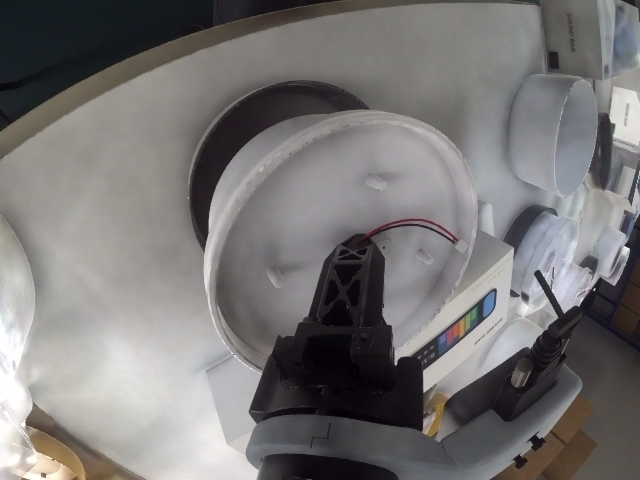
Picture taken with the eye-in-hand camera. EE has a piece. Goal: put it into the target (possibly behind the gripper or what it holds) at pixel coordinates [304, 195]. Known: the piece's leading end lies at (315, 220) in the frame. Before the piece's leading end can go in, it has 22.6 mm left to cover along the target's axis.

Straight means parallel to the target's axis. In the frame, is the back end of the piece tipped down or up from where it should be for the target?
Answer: down

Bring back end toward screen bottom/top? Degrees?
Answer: Toward screen top, 2.1°

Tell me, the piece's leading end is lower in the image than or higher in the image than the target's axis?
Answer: Lower

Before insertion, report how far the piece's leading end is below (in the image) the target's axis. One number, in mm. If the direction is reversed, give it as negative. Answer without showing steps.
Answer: 11.6

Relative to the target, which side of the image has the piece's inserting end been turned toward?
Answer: Right

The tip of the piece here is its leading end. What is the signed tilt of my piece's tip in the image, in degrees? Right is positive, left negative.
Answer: 2.2°
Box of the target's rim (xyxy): [191, 83, 393, 291]
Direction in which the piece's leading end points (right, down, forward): [-0.40, -0.44, 0.81]
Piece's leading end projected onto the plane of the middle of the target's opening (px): (302, 210)
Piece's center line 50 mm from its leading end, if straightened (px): (350, 249)
